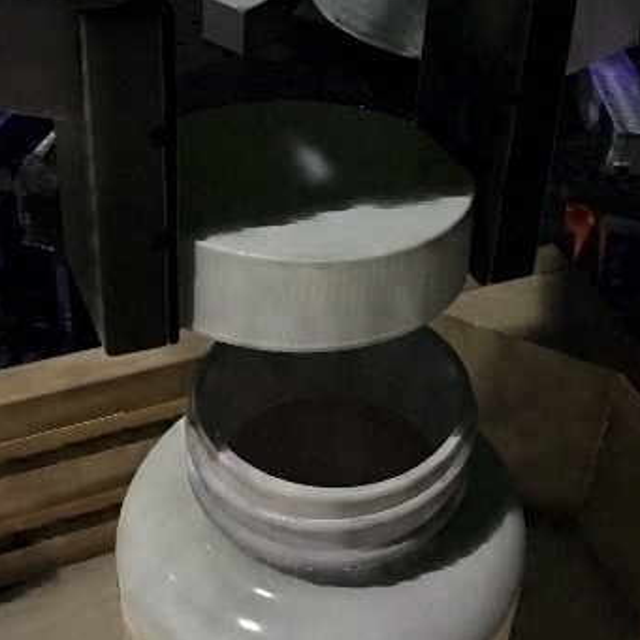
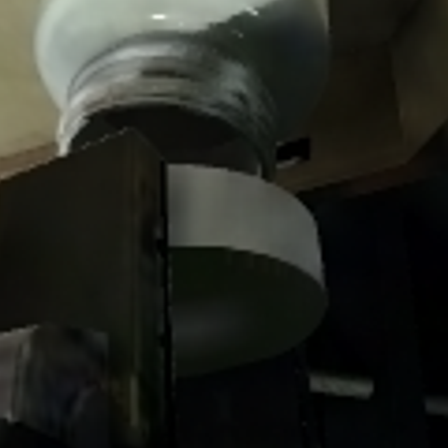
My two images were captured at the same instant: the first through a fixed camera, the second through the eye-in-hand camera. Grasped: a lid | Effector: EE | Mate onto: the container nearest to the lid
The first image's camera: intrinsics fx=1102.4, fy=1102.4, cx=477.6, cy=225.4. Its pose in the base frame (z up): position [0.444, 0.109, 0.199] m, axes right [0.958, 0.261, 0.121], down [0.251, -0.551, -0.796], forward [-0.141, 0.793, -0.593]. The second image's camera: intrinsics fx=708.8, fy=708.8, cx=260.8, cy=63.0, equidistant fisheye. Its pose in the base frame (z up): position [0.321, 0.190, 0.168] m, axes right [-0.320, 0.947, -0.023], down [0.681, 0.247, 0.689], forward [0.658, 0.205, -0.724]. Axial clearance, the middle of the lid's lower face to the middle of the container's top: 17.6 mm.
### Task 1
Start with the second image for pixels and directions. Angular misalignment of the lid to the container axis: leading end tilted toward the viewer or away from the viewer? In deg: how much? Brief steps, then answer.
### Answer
If it were straight, the lid would be seen about 59° from end-on
It's seen about 58° from end-on
Its rear end leans 59 - 58 = 1° toward the viewer, so its leading end points away from the viewer
So: 1° away

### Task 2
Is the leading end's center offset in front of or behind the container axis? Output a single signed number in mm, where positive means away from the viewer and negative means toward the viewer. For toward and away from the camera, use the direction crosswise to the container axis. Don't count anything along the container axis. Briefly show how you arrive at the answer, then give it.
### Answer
The second image: leading end at [175, 252], container at [163, 173]
The first image: leading end at [300, 253], container at [333, 386]
Let g be the gap along the axis, d the offset away from the second image's camera, and s the offset to the right in the second image
s ≈ 3.4 mm
In the second image it looks 10.7 mm out along the axis: 0.8 g + 0.6 d - 0.01 s = 10.7
In the first image it looks -4.8 mm across the axis (right is positive): 0.99 d + 0.17 s = -4.8
Solving: g = 17.5 mm, d = -5.4 mm
So: -5.4

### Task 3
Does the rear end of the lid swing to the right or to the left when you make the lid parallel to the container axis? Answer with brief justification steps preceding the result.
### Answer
Leading end at [175, 252]
10 mm back along its center line: [178, 315]
If it were straight, that would be at [169, 315]
The difference has a component of 9.6 px to the right
At about 7.55 px/mm, that's 9.6 / 7.55 = 1.3 mm
Its rear end leans asin(1.3 / 10) = 7° that way, so its leading end points to the left
So: left
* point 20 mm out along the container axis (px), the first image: [341, 262]
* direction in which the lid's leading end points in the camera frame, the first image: [-0.11, 0.87, 0.49]
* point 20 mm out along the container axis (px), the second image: [148, 281]
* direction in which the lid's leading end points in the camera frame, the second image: [-0.11, -0.68, 0.72]
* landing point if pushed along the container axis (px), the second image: [186, 155]
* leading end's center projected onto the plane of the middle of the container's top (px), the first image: [297, 360]
